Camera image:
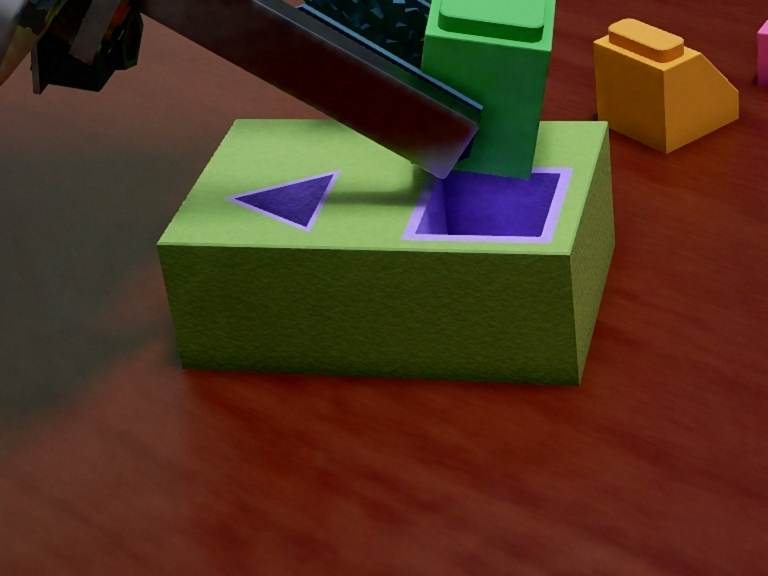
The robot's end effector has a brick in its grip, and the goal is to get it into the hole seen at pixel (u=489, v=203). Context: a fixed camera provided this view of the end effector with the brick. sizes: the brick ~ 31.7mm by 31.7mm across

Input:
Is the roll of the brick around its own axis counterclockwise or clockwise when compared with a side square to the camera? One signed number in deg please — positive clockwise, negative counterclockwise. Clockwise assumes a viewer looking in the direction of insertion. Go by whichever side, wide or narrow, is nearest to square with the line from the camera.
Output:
0

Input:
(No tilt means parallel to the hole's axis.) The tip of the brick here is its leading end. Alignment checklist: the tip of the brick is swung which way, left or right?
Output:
left

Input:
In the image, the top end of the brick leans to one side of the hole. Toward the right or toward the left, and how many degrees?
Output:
Toward the right, 12°

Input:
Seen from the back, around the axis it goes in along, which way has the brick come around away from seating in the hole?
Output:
Counterclockwise

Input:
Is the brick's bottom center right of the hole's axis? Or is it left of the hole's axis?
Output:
Left

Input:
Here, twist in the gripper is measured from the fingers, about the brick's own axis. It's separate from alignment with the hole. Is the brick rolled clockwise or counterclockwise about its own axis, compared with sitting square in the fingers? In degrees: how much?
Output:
6° counterclockwise

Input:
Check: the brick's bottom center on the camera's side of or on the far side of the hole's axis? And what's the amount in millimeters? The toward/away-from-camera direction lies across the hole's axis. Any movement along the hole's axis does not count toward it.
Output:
24 mm to the far side

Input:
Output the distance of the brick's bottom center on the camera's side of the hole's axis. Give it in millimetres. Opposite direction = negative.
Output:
-24

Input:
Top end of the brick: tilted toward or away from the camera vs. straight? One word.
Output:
toward

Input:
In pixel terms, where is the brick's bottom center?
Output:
(474, 140)

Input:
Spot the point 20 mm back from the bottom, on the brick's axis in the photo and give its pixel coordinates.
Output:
(483, 75)

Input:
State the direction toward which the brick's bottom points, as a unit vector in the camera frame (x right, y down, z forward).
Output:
[-0.09, 0.80, 0.59]

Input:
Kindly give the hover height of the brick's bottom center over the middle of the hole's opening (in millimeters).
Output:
6

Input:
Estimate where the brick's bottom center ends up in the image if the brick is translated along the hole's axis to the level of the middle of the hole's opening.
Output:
(476, 160)

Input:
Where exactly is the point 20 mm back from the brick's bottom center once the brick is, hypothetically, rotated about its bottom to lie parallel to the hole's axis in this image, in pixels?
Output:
(467, 73)

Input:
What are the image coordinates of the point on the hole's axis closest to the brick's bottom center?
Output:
(487, 183)
